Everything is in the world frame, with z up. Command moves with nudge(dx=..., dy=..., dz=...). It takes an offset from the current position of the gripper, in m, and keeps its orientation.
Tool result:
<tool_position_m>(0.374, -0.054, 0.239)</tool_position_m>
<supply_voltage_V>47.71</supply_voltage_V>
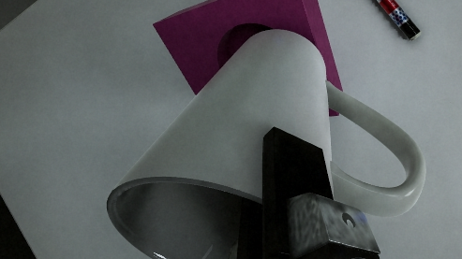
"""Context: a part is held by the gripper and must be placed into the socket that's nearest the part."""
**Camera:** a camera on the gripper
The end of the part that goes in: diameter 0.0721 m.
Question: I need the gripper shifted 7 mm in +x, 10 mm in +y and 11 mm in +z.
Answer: nudge(dx=0.007, dy=0.010, dz=0.011)
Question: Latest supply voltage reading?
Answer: 47.71 V
